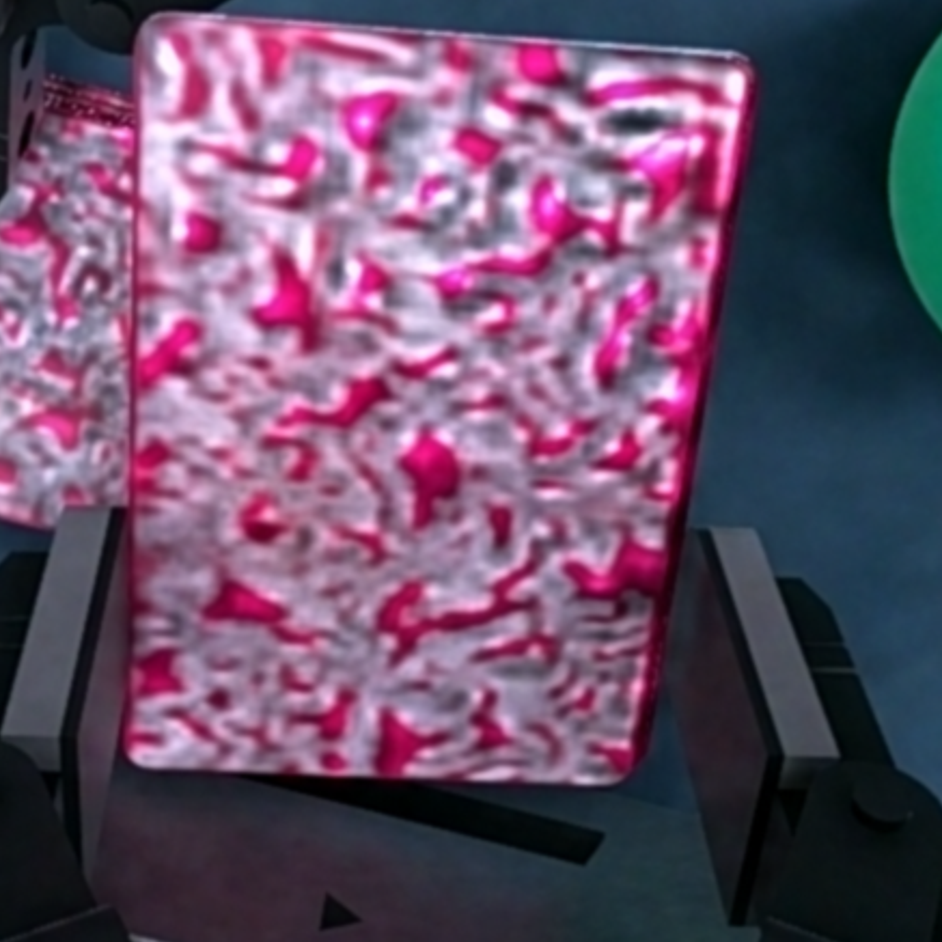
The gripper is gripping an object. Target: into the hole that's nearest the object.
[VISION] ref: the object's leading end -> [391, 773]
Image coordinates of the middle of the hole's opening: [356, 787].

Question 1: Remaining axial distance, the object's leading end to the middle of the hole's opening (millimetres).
5.6 mm
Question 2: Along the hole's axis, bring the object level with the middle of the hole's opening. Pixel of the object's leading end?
[379, 807]
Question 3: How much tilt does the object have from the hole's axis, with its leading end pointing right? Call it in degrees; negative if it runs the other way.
11
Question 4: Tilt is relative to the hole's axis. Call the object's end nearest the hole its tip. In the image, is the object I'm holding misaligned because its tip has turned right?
Yes
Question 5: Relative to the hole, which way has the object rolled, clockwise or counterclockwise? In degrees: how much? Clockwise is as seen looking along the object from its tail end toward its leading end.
6 degrees counterclockwise
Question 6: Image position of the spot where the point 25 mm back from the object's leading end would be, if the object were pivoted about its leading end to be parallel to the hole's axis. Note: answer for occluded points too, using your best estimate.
[447, 614]
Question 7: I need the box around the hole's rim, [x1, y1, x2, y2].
[96, 714, 604, 859]
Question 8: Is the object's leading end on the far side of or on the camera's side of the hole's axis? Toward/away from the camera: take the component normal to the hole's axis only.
Camera's side
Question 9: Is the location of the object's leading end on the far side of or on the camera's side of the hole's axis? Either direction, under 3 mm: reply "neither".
neither
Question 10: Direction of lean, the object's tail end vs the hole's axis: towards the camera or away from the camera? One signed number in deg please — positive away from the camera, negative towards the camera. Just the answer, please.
3
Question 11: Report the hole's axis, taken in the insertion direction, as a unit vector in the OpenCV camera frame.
[-0.26, 0.84, 0.47]
